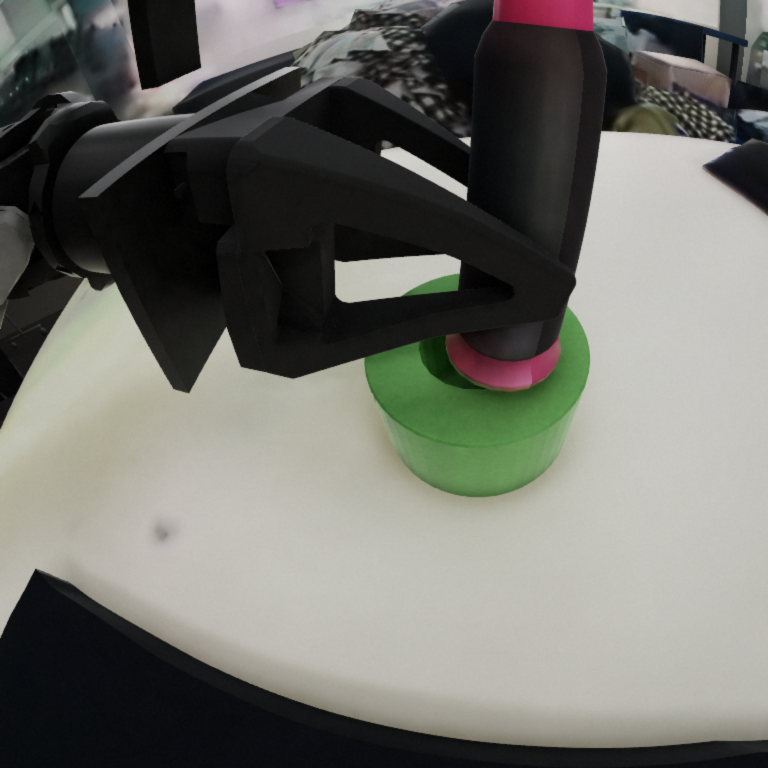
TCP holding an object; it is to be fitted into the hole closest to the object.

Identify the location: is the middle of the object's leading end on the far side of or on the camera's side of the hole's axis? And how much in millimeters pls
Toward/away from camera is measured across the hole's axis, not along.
4.2 mm to the camera's side
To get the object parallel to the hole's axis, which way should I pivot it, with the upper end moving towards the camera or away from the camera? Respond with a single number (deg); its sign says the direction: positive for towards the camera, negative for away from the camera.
1
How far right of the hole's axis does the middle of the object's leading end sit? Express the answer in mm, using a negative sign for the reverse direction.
9.4
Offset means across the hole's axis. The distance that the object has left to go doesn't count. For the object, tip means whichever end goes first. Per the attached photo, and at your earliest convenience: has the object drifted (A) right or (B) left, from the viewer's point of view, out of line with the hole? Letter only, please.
A
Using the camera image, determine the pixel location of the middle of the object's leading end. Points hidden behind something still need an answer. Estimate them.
[502, 346]
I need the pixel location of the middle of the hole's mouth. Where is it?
[476, 342]
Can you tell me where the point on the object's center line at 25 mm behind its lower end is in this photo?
[510, 293]
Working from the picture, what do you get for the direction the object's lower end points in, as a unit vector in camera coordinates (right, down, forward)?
[0.12, 0.59, 0.80]
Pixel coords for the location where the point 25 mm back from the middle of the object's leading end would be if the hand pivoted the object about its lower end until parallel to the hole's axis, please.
[503, 294]
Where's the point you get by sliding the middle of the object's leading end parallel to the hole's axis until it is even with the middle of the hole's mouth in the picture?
[502, 351]
